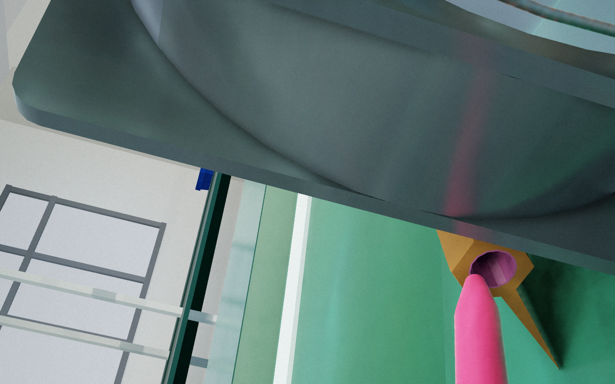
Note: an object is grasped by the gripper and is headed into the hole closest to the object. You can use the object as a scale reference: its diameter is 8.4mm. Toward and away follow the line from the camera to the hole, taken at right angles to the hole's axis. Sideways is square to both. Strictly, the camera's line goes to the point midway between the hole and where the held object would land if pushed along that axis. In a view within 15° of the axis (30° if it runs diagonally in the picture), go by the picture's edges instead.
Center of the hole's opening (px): [492, 269]
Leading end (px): [474, 282]
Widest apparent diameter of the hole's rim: 46 px
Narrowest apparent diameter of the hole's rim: 34 px
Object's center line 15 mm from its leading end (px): [478, 327]
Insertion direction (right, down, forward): [-0.02, -0.50, 0.86]
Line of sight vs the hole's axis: 40°
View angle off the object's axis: 33°
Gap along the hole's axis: 0.53 cm
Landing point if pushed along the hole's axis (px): [468, 266]
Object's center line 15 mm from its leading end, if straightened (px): [494, 333]

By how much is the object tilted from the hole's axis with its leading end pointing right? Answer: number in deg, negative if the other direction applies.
9

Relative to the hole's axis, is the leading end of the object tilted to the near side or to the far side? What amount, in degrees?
9° to the far side

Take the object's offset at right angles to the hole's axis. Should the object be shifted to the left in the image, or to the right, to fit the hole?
It should be shifted to the right.

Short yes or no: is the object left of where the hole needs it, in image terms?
Yes

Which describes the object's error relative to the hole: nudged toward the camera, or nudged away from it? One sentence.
It's nudged toward the camera.

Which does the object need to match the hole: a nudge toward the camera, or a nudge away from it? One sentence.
It needs a nudge away from the camera.
